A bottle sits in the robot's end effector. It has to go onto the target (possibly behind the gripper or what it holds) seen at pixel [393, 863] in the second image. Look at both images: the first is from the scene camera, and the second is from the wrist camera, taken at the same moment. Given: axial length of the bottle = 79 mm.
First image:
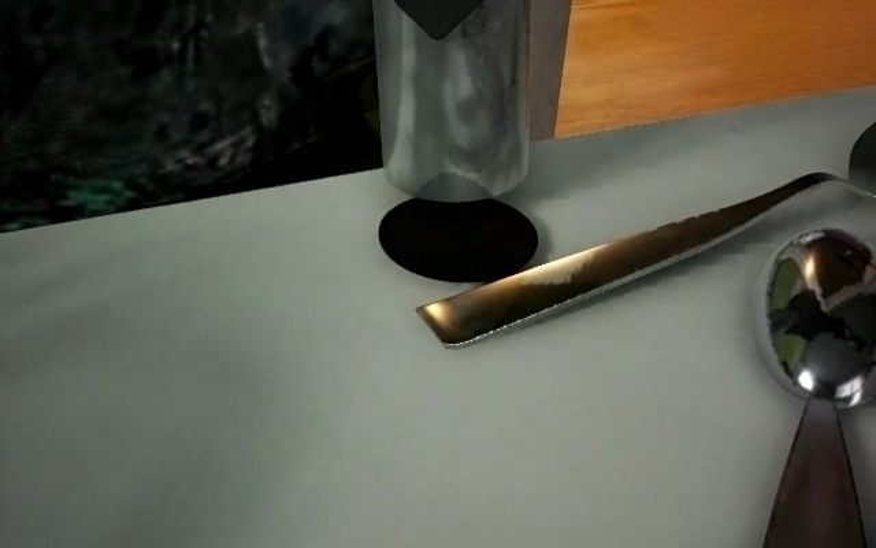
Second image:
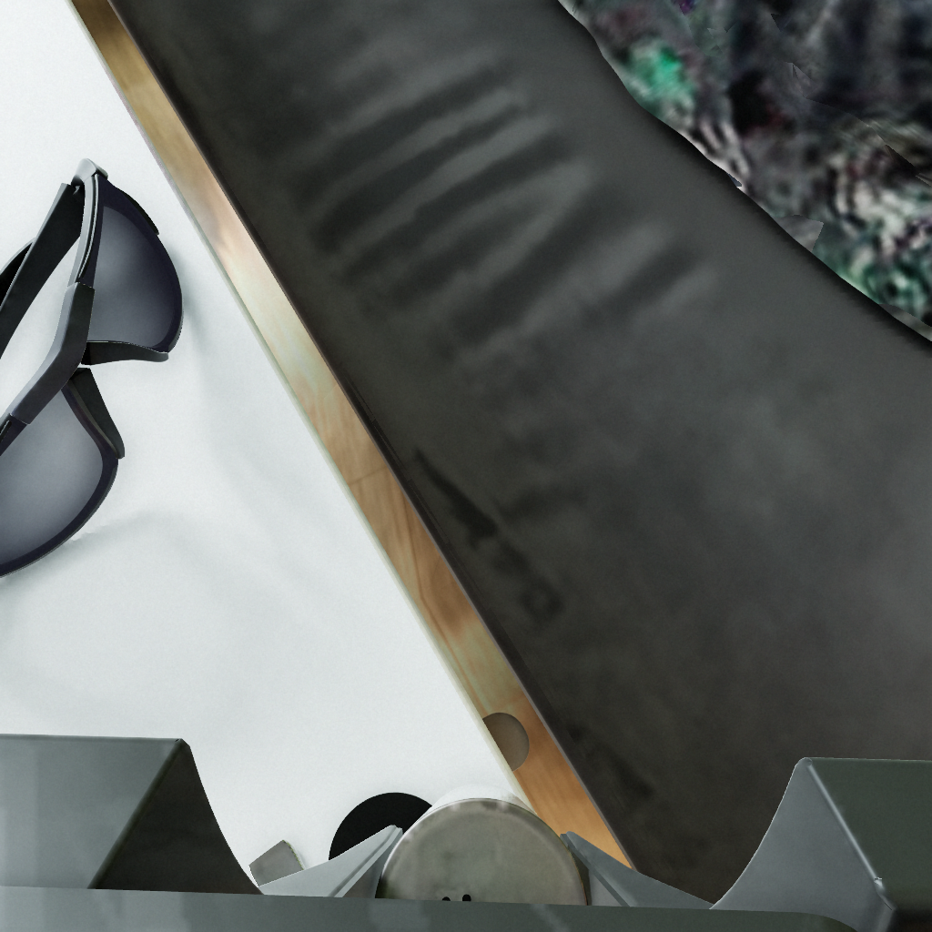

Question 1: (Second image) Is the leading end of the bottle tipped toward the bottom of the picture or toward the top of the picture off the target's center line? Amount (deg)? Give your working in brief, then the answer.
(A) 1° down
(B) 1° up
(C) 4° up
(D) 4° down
Leading end at [480, 854]
50 mm back along its center line: [480, 886]
If it were straight, that would be at [476, 909]
The difference has a component of 23.2 px toward the top of the picture
At about 6.19 px/mm, that's 23.2 / 6.19 = 3.7 mm
Its tail end leans asin(3.7 / 50) = 4° that way, so its leading end points toward the bottom of the picture
=> D

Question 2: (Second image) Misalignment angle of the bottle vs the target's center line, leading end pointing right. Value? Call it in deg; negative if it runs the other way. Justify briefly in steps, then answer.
Leading end at [480, 854]
50 mm back along its center line: [480, 886]
If it were straight, that would be at [476, 909]
The difference has a component of 4.5 px right
At about 5.48 px/mm, that's 4.5 / 5.48 = 0.8 mm
Its tail end leans asin(0.8 / 50) = 1° that way, so its leading end points left
=> -1

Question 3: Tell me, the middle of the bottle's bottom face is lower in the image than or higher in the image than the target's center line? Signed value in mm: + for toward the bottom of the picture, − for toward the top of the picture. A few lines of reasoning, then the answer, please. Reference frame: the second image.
Leading end at [480, 854], target at [393, 863]
Gap along the axis ≈ 3.2 mm
Pushed straight on, it lands at [480, 851]
Its miss has a component of 12.5 px toward the top of the picture
Scale that way ≈ 4.45 px/mm
Offset = 12.5 / 4.45 = 2.8 mm
=> -2.8
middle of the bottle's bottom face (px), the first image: [455, 167]
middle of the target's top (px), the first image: [458, 232]
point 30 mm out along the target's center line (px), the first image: [468, 95]
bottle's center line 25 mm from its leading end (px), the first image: [453, 59]
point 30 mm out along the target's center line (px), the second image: [374, 893]
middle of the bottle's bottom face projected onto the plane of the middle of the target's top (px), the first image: [454, 180]
